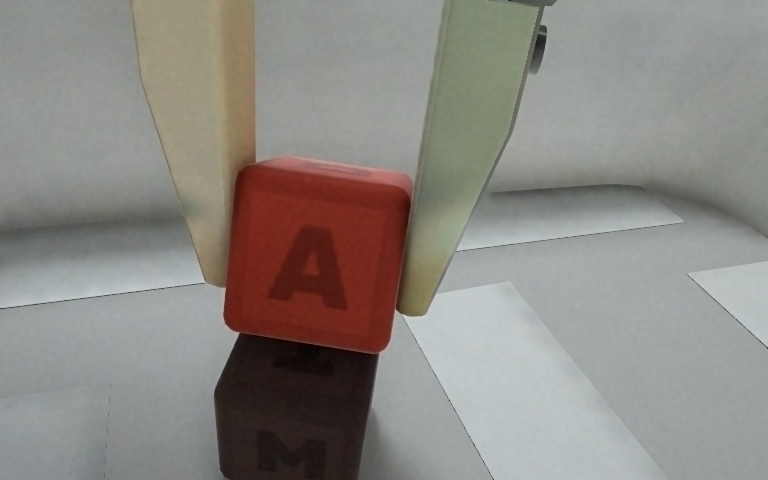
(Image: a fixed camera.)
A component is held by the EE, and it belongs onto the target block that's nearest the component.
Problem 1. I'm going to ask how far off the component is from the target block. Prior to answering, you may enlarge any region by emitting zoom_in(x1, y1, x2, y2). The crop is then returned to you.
zoom_in(100, 100, 480, 480)
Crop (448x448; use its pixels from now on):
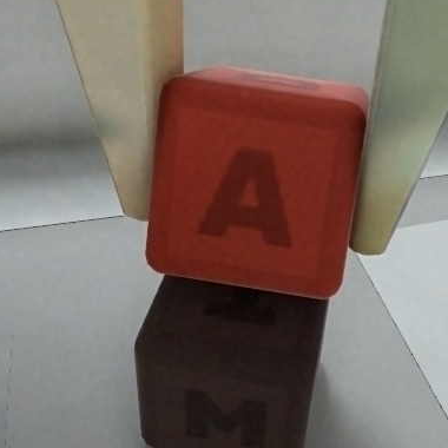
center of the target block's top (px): [242, 291]
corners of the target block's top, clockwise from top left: [186, 226], [332, 250], [310, 371], [134, 341]
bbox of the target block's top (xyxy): [134, 226, 332, 371]
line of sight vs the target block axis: 43.3°
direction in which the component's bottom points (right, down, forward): [-0.14, 0.97, 0.21]
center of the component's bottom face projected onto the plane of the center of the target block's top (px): [253, 291]
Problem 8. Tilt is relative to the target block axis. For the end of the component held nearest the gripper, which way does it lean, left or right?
right
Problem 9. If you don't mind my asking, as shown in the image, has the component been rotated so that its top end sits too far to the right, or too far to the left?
Its top end sits 3.7° too far to the right.
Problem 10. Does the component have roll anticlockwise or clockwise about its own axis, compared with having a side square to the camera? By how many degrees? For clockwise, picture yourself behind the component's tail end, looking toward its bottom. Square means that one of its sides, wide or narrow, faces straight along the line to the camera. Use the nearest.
clockwise, 7.6°
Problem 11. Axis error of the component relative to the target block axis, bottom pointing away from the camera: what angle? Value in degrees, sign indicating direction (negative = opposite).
-23.6
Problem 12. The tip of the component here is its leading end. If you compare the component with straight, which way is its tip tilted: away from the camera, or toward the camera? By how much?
Toward the camera, 23.6 degrees
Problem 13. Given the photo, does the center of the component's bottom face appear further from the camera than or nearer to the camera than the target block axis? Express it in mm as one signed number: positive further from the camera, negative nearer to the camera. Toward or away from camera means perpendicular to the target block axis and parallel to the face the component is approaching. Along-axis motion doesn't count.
0
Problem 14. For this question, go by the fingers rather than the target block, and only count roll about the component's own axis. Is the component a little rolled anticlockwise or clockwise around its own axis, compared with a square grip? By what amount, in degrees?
clockwise, 0.4°
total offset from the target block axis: 2 mm
